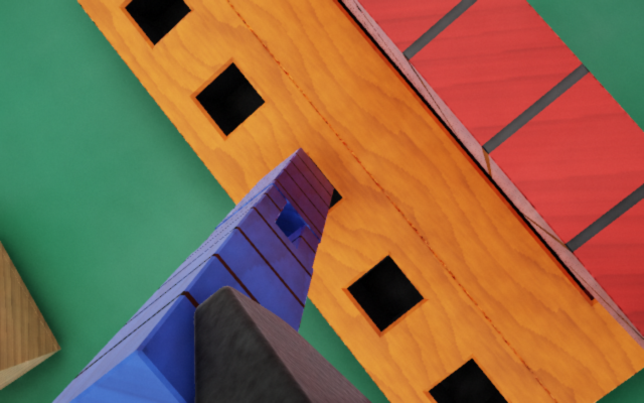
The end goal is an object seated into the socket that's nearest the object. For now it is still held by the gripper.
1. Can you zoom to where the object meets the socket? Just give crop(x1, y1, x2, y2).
crop(190, 70, 400, 280)
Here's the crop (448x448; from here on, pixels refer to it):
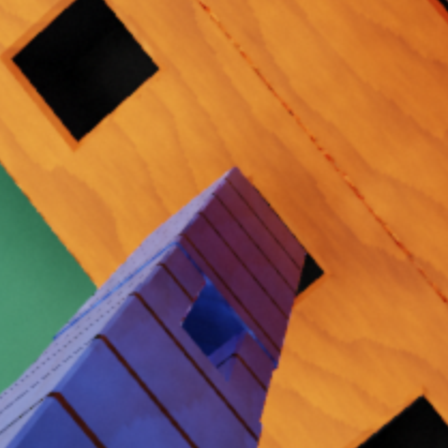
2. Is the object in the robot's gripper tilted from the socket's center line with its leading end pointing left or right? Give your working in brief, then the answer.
Leading end at x=228, y=244
50 mm back along its center line: x=179, y=327
If it were straight, that would be at x=85, y=238
The difference has a component of 89.0 px right
At about 10.33 px/mm, that's 89.0 / 10.33 = 8.6 mm
Its rear end leans asin(8.6 / 50) = 10° that way, so its leading end points left
Final answer: Left
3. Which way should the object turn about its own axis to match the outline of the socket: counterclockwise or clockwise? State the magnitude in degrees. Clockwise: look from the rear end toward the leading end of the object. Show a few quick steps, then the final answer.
Across its leading end, its midline runs from x=192, y=200 to x=263, y=287
Matched to the socket, that would run from x=190, y=201 to x=265, y=286
So it's rolled about 2° clockwise
Final answer: Counterclockwise, 2°
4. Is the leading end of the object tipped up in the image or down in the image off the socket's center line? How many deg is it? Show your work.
Leading end at x=228, y=244
50 mm back along its center line: x=179, y=327
If it were straight, that would be at x=85, y=238
The difference has a component of 89.5 px down in the image
At about 10.86 px/mm, that's 89.5 / 10.86 = 8.2 mm
Its rear end leans asin(8.2 / 50) = 9° that way, so its leading end points up in the image
Final answer: Up, 9°
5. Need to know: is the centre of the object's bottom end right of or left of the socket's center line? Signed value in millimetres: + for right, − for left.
2.2
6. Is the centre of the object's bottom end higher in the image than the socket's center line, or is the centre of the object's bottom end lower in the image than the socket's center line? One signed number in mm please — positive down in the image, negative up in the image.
-2.7
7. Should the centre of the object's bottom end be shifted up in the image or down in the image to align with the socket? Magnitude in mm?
Down, 2.7 mm
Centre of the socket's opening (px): x=243, y=265
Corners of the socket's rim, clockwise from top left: x=161, y=257, x=251, y=178, x=328, y=273, x=236, y=351
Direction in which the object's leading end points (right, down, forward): [0.06, -0.18, 0.98]
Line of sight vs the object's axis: 10°
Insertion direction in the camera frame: [0.23, -0.01, 0.97]
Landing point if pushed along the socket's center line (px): x=259, y=245
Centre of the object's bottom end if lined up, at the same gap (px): x=211, y=265
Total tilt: 14°
